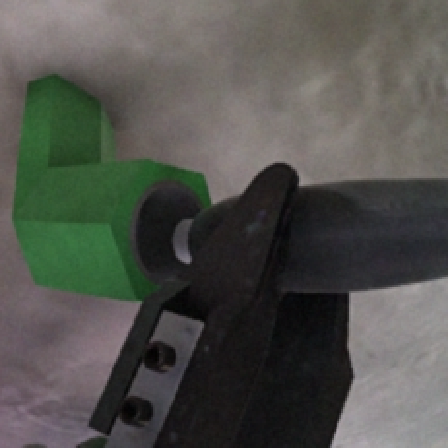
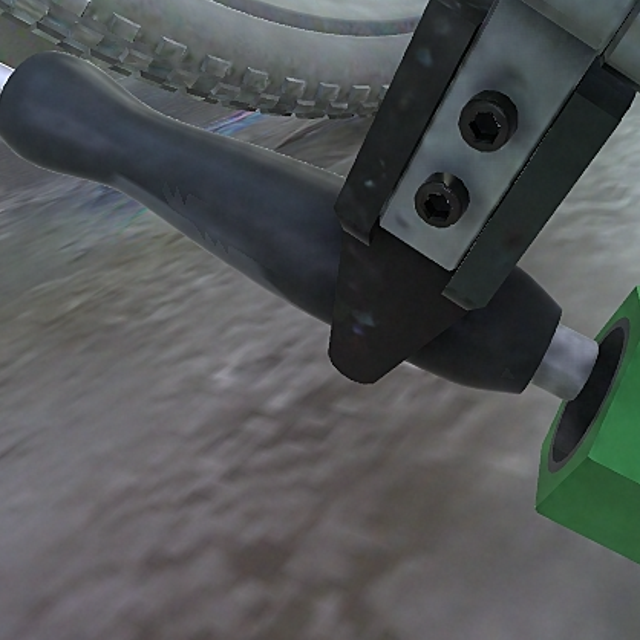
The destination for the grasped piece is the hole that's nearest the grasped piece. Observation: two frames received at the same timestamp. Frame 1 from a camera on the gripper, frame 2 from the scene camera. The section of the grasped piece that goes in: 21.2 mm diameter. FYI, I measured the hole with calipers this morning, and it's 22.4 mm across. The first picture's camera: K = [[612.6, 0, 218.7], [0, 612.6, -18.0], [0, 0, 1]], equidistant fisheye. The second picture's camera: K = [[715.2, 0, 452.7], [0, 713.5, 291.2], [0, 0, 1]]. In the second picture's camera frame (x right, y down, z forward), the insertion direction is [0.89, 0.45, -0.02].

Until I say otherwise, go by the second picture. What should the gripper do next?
Shift the grasped piece 0.26 cm toward the bottom of the picture and 0.30 cm nearer to the camera. Then push it straight in.
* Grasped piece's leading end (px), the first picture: x=186, y=241
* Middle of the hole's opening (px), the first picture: x=171, y=233
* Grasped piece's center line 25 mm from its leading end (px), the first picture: x=273, y=240
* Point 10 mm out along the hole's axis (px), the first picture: x=203, y=233
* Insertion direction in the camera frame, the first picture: [-0.75, 0.27, 0.60]
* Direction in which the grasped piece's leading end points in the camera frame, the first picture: [-0.75, 0.28, 0.60]
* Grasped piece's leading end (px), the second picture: x=584, y=372
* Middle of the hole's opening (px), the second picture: x=587, y=393
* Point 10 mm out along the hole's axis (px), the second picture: x=527, y=363
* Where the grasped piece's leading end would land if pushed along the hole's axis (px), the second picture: x=591, y=376
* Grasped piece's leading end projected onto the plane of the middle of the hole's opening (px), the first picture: x=182, y=241
